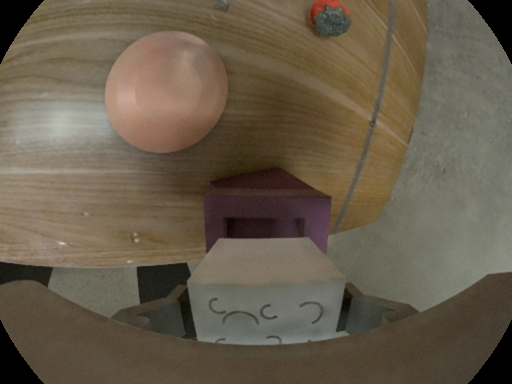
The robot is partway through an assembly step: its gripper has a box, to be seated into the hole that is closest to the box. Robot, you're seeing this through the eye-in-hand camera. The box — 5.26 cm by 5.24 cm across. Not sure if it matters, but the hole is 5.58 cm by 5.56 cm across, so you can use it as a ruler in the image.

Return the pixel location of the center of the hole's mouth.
(263, 255)
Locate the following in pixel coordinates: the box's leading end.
(263, 279)
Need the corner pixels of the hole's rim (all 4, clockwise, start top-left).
(222, 216), (305, 217), (298, 286), (226, 286)
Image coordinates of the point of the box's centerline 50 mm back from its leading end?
(266, 335)
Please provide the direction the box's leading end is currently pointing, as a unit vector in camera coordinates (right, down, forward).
[0.02, -0.04, 1.00]
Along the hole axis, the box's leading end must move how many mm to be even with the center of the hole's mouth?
24.4 mm
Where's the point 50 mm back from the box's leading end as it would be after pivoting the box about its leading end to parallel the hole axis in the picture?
(266, 343)
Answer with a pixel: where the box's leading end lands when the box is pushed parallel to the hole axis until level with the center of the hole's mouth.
(263, 260)
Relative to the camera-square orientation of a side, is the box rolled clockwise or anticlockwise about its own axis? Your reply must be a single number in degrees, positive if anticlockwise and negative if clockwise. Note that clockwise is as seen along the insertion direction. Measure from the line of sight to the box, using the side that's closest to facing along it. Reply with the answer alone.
-2
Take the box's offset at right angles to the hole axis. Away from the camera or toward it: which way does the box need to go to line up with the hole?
toward
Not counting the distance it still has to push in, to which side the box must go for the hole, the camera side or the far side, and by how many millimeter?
To the camera side, 4.2 mm.
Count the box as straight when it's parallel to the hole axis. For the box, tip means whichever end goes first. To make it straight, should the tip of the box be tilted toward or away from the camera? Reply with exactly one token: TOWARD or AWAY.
TOWARD
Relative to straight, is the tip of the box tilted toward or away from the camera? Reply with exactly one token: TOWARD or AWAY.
AWAY
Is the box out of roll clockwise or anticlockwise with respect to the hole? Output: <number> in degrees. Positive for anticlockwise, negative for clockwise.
1
